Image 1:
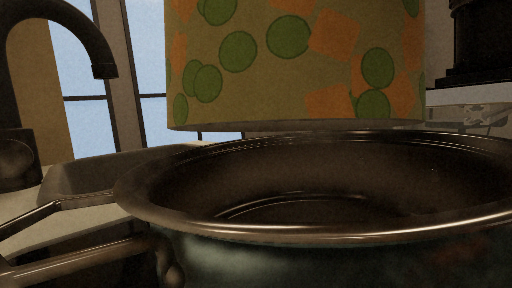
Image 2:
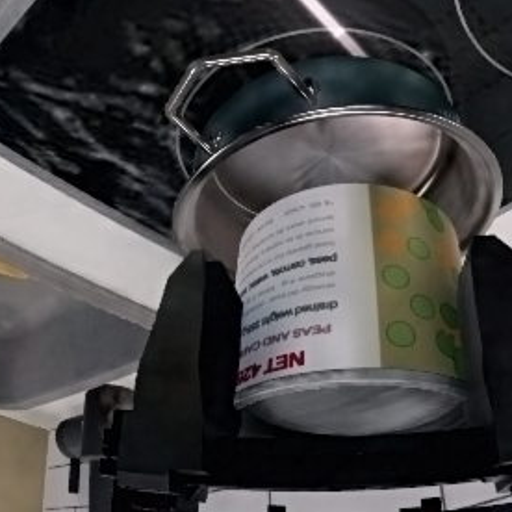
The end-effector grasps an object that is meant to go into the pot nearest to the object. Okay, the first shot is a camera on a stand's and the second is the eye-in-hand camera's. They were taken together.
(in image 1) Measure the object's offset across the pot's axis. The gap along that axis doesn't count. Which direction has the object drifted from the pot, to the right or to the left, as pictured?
It has drifted to the left.
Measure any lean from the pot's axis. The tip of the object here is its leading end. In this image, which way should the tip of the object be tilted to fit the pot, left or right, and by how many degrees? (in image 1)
Right, 3 degrees
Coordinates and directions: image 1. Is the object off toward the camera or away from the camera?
toward the camera
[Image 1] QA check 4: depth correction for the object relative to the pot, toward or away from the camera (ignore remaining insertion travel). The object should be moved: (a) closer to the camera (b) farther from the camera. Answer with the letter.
b
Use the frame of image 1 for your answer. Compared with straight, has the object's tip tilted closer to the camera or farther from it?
Closer to the camera.
